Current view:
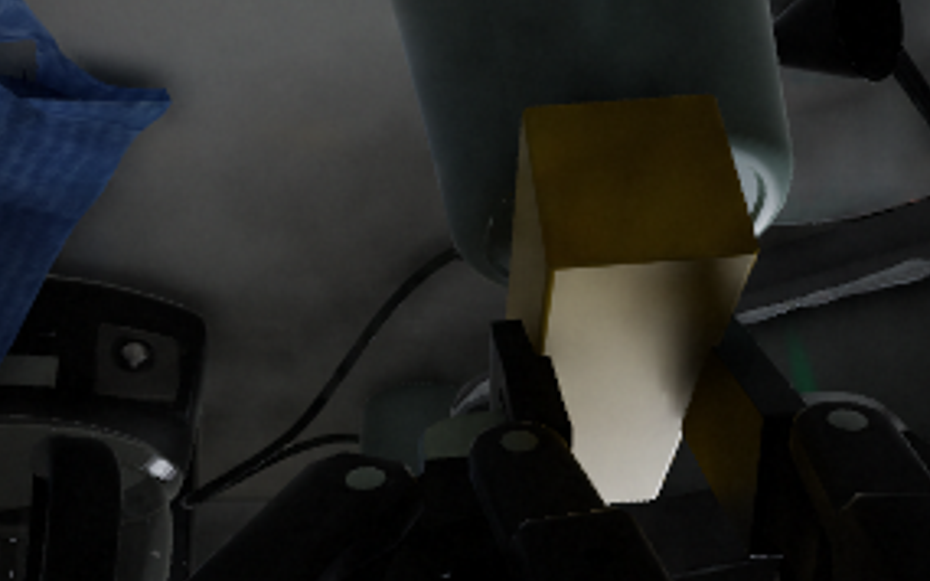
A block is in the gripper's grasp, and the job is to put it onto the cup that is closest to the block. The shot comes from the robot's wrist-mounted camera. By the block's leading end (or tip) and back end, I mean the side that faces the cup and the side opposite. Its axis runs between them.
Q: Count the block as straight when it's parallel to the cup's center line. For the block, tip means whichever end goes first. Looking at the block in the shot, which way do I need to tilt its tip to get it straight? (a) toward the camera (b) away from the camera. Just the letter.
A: a

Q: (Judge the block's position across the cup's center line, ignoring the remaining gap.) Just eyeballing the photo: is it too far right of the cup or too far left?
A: It's too far left.
